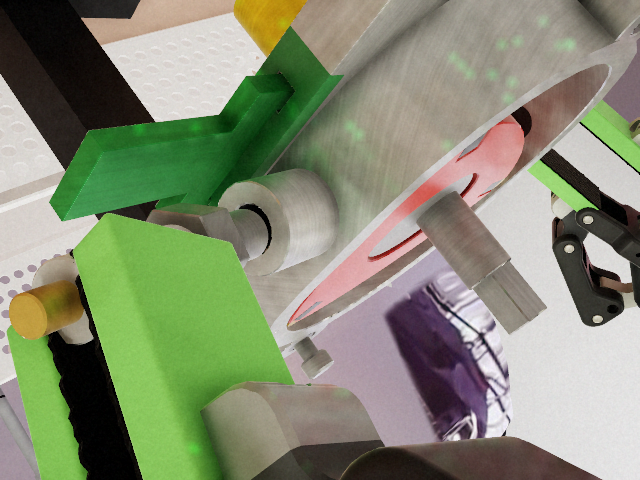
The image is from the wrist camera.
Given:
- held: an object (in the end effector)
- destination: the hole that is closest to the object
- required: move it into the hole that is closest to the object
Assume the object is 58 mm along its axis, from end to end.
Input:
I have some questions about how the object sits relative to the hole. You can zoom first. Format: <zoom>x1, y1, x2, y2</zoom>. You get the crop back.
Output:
<zoom>210, 170, 340, 300</zoom>
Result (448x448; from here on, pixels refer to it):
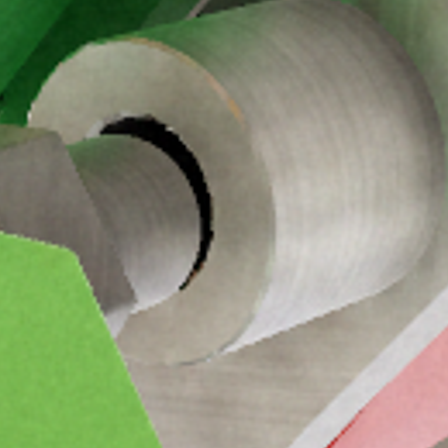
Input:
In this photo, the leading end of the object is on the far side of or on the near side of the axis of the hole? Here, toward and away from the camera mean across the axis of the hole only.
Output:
near side
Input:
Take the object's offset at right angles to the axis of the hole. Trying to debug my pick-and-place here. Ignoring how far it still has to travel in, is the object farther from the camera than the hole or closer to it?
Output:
Closer
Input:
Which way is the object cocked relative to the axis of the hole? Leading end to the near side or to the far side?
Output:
far side
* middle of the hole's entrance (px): [141, 204]
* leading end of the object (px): [124, 220]
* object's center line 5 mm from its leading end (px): [81, 236]
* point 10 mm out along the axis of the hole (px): [21, 238]
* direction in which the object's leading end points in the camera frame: [0.37, -0.18, 0.91]
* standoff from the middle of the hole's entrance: 5.4 mm
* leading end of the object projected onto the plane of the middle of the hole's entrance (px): [187, 202]
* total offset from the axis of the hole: 3.6 mm
